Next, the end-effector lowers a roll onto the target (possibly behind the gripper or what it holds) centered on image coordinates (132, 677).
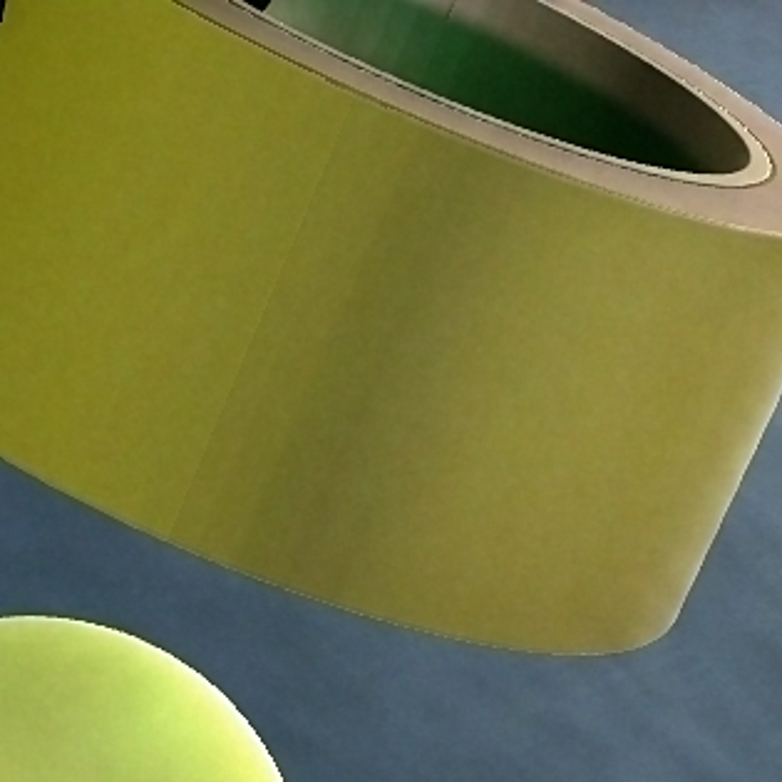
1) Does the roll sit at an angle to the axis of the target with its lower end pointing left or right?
right

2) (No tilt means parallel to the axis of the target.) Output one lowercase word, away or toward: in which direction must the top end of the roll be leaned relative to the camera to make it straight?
toward

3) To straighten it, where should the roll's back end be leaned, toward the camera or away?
It should be leaned toward the camera.
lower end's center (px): (253, 419)
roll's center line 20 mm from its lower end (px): (322, 258)
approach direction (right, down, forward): [-0.43, 0.80, 0.42]
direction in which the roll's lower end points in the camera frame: [-0.40, 0.87, 0.30]
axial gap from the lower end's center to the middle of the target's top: 35.5 mm
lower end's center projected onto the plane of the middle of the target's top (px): (130, 673)
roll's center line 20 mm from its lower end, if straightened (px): (325, 269)
